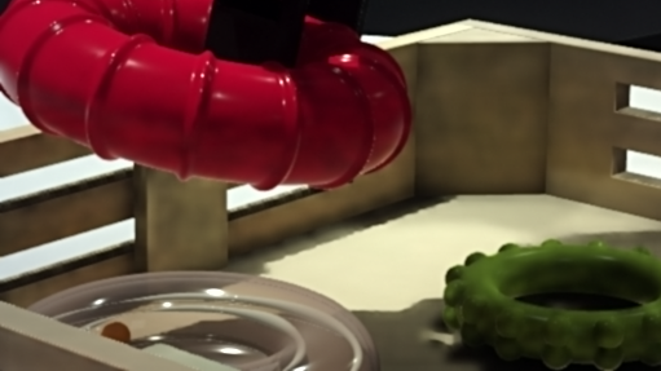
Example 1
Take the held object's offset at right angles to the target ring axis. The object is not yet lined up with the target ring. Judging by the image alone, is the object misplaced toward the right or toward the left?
Toward the right

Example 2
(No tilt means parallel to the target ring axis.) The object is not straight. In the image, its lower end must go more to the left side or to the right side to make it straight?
right

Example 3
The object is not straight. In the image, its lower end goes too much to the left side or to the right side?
left

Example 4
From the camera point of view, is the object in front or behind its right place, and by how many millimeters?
Behind, 26.0 mm

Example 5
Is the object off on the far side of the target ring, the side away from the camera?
Yes
